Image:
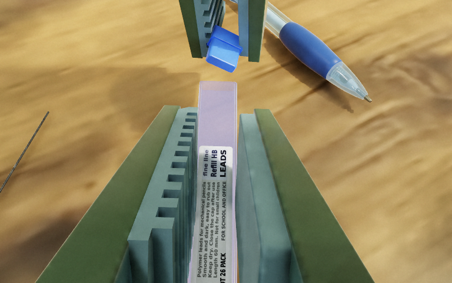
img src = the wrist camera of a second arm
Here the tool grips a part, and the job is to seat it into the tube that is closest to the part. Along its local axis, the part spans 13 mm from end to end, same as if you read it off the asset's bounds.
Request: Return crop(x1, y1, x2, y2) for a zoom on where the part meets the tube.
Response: crop(160, 20, 260, 120)
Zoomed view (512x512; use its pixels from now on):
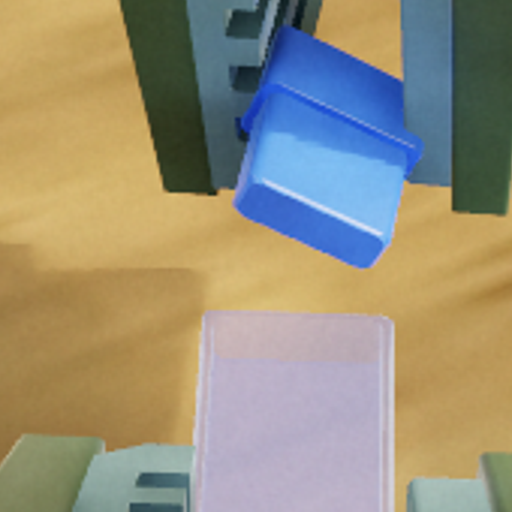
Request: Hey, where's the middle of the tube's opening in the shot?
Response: (297, 339)
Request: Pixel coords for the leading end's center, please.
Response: (310, 227)
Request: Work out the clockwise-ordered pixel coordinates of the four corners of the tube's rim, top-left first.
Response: (212, 314), (384, 320), (379, 364), (213, 358)
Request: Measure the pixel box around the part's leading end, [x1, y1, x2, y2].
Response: [227, 175, 394, 276]
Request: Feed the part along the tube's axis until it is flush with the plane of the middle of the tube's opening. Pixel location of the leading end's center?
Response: (307, 339)
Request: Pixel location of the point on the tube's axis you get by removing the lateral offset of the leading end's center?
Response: (301, 227)
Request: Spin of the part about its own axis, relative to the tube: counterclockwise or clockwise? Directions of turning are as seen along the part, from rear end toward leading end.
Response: Counterclockwise
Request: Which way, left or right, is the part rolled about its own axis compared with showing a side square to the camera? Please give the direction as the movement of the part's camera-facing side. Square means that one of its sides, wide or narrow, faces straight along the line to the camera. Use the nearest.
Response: Right
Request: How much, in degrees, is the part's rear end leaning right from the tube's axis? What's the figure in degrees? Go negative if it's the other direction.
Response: 8
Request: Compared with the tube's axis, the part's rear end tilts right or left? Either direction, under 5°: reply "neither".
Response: Right
